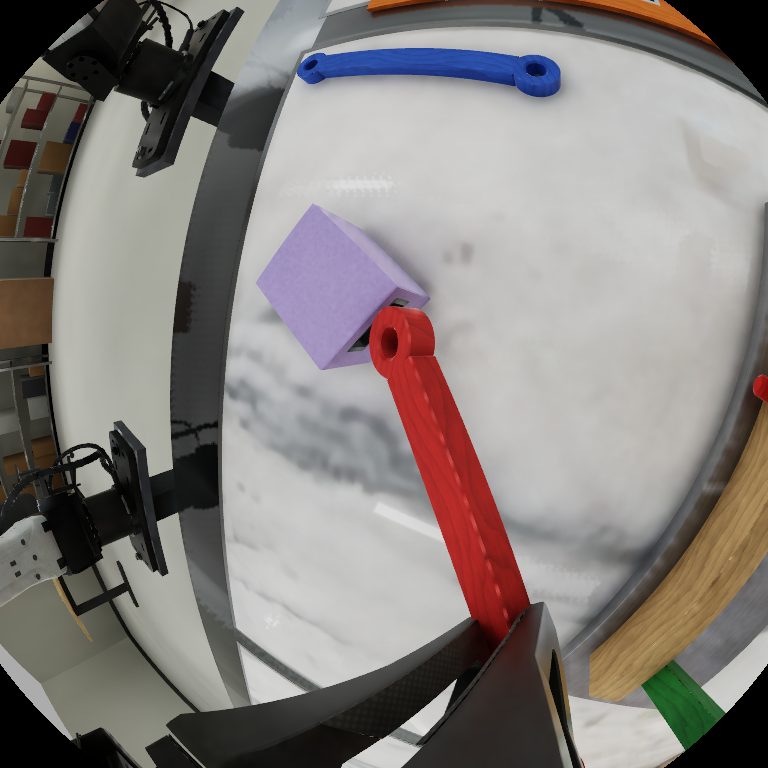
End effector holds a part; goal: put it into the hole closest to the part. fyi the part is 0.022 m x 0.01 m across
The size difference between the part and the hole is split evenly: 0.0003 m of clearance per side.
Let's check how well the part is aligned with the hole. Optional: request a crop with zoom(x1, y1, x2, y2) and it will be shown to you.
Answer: zoom(310, 170, 670, 530)
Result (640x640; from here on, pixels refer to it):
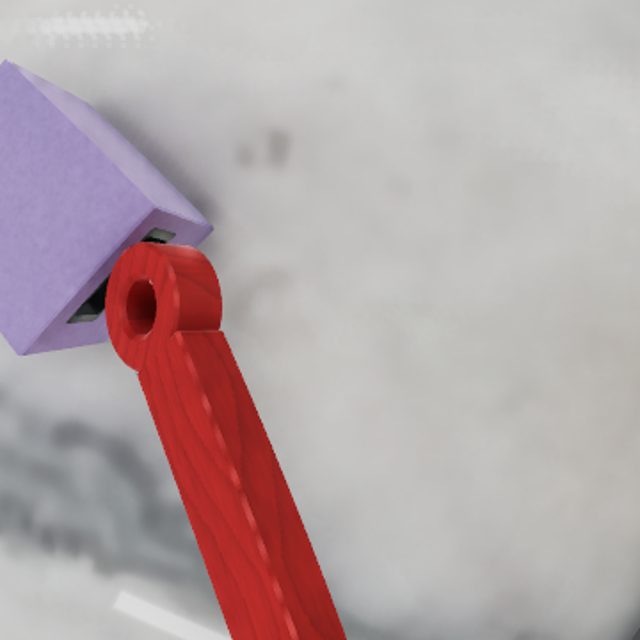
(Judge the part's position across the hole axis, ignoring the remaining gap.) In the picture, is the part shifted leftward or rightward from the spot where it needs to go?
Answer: It's shifted rightward.
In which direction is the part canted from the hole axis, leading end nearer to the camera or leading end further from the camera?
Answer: Further
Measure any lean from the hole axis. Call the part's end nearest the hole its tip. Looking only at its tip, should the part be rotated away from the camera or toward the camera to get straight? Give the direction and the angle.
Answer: Toward the camera, 15.3°
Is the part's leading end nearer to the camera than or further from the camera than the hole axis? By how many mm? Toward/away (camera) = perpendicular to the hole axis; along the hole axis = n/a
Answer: Nearer, 13.2 mm
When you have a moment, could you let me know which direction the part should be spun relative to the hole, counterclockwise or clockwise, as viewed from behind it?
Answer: Clockwise
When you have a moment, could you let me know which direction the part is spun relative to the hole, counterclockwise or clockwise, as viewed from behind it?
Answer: Counterclockwise
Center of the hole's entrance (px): [121, 277]
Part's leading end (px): [140, 258]
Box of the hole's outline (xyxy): [74, 236, 168, 316]
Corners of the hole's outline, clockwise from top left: [147, 236], [168, 241], [98, 314], [74, 316]
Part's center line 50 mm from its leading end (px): [244, 521]
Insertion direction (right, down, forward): [-0.63, -0.76, 0.19]
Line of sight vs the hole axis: 71.0 degrees
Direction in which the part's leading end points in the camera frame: [-0.31, -0.87, 0.38]
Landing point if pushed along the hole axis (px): [126, 242]
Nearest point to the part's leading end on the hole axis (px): [134, 292]
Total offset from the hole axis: 14.2 mm
